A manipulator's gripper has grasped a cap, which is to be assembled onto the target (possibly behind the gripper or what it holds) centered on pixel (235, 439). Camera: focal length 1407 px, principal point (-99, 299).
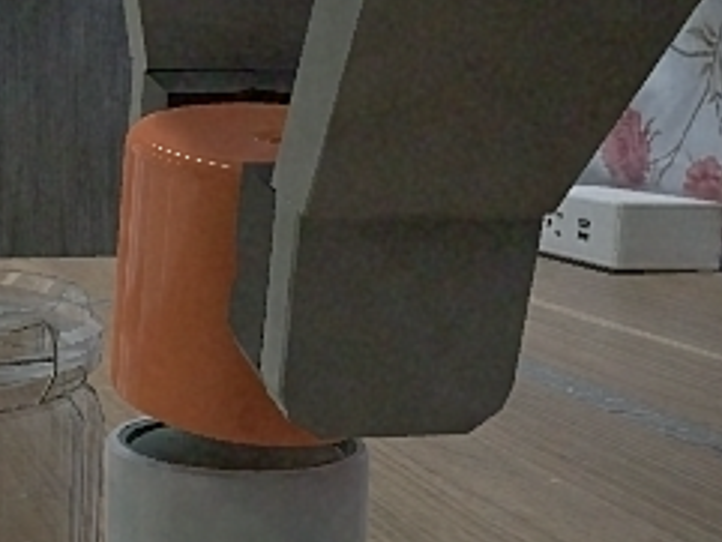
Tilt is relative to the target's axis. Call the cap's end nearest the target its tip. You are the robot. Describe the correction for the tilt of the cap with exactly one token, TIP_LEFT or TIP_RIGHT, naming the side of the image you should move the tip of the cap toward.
TIP_RIGHT
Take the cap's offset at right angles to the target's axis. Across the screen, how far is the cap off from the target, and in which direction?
1.3 mm to the right
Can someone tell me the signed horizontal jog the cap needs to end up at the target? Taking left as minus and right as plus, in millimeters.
-1.3 mm
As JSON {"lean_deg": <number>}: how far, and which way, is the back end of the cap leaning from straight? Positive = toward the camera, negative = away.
{"lean_deg": 11}
